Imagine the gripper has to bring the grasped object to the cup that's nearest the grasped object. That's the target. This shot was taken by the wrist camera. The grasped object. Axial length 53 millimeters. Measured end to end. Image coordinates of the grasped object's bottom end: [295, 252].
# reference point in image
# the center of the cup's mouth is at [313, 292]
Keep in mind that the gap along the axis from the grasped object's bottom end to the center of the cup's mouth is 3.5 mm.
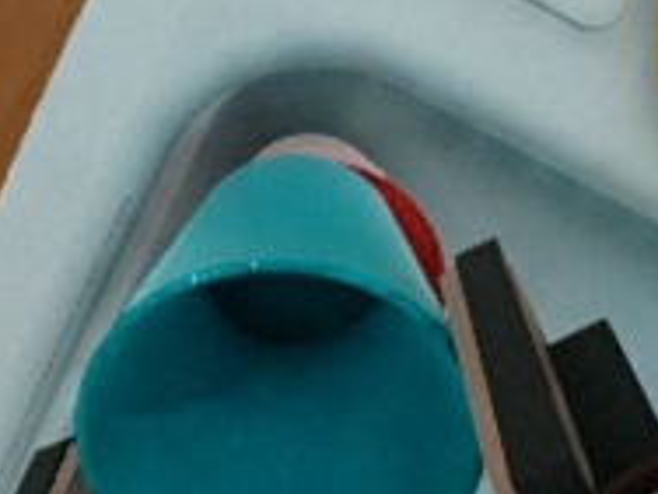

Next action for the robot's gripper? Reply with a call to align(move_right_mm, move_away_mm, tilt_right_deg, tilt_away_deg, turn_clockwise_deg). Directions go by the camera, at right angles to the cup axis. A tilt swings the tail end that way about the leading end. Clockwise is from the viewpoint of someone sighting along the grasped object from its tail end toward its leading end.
align(2.7, 7.5, 2, -5, 0)
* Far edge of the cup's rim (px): [315, 406]
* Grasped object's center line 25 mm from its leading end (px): [289, 327]
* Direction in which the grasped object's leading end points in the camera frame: [0.05, -0.26, 0.96]
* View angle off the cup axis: 19 deg
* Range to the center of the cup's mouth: 15.1 cm
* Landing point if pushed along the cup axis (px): [295, 246]
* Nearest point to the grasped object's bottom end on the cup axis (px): [313, 299]
